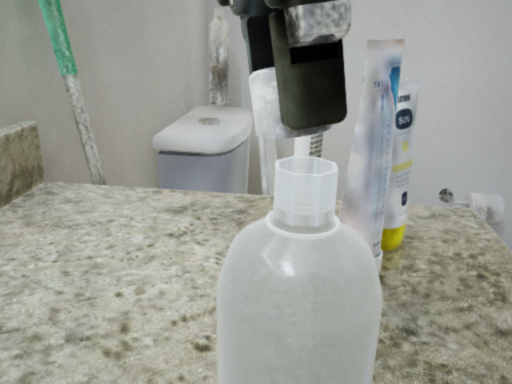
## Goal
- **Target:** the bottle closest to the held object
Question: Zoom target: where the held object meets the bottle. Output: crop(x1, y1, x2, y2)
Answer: crop(190, 60, 350, 220)
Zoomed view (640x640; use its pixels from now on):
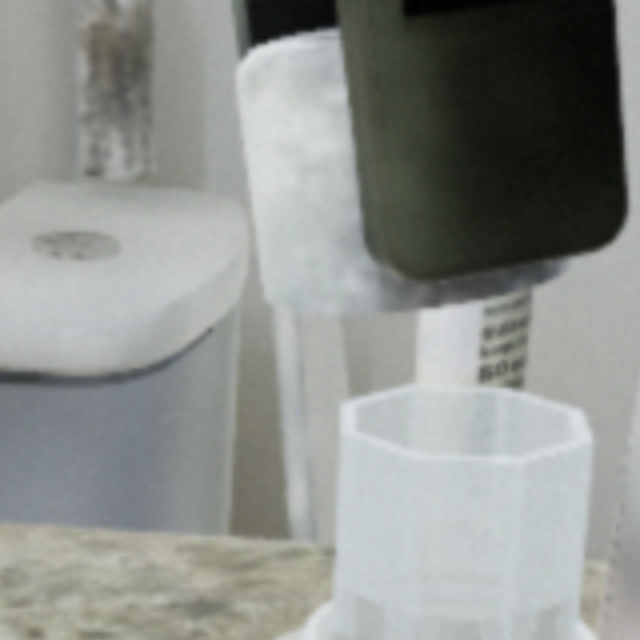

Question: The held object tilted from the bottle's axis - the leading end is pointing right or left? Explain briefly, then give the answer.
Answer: Leading end at [418, 276]
10 mm back along its center line: [406, 167]
If it were straight, that would be at [424, 166]
The difference has a component of 17.9 px left
At about 11.1 px/mm, that's 17.9 / 11.1 = 1.6 mm
Its top leans asin(1.6 / 10) = 9° that way, so its leading end points right
=> Right

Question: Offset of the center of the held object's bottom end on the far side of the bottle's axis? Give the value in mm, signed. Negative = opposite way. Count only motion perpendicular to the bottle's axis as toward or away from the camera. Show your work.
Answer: Leading end at [418, 276], bottle at [464, 419]
Gap along the axis ≈ 10.1 mm
Pushed straight on, it lands at [411, 381]
Its miss has a component of 35.0 px away from the camera
Scale that way ≈ 3.05 px/mm
Offset = 35.0 / 3.05 = 11.5 mm
=> 11.5

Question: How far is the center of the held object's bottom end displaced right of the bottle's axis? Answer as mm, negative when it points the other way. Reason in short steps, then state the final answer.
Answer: Leading end at [418, 276], bottle at [464, 419]
Gap along the axis ≈ 10.1 mm
Pushed straight on, it lands at [411, 381]
Its miss has a component of 54.4 px left
Scale that way ≈ 11.04 px/mm
Offset = 54.4 / 11.04 = 4.9 mm
=> -4.9
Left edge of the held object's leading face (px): [265, 292]
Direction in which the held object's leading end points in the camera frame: [0.13, 0.94, 0.32]
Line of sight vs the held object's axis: 78°
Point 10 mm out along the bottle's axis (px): [471, 308]
